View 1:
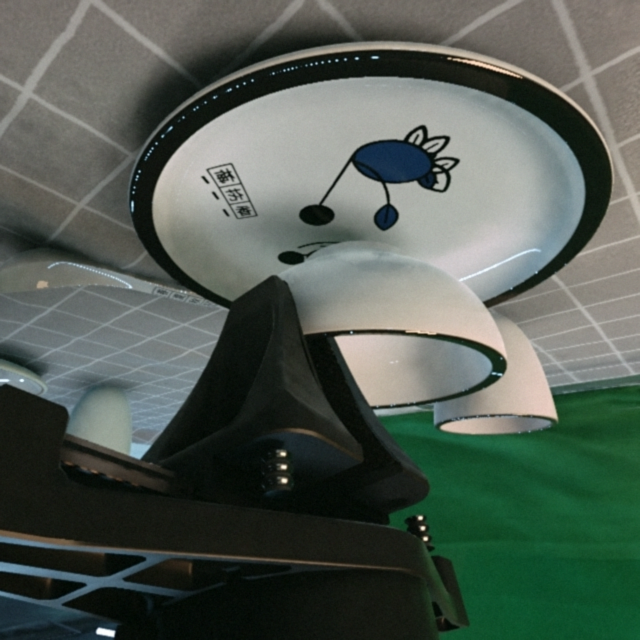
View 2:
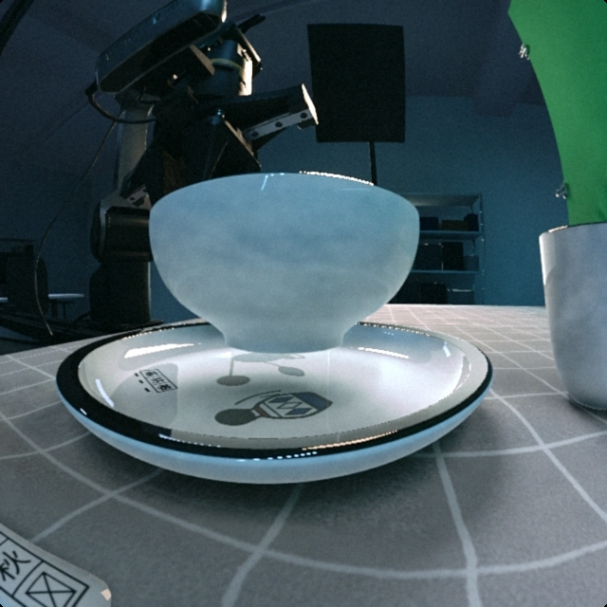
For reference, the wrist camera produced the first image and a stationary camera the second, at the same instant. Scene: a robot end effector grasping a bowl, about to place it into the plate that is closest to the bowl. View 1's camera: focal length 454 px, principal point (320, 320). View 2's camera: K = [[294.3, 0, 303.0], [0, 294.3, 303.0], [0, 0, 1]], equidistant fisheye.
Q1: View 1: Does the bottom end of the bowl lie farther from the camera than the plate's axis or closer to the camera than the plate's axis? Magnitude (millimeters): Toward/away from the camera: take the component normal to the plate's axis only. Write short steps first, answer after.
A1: View 1: leading end at (356, 270), plate at (358, 253)
View 2: leading end at (283, 342), plate at (271, 342)
Let g be the gap along the axis, d the offset away from view 1's camera, and s the offset to the right in view 1
s ≈ -0.9 mm
In view 1 it looks 7.6 mm out along the axis: 0.86 g + 0.51 d = 7.6
In view 2 it looks 0.1 mm out along the axis: 0.98 g - 0.17 d + 0.11 s = 0.1
Solving: g = 2.2 mm, d = 11.3 mm
=> 11.3 mm farther
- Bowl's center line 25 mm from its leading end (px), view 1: (359, 320)
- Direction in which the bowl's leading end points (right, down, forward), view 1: [-0.01, -0.92, 0.40]
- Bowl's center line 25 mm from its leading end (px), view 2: (284, 284)
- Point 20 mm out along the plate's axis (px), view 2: (270, 299)
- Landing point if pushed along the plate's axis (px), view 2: (283, 346)
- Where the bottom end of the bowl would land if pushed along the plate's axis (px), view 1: (356, 266)
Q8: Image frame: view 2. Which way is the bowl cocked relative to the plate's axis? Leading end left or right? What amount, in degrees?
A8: 1° left
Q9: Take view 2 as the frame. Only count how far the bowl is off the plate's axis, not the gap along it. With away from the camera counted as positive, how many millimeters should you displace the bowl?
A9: 9.9 mm
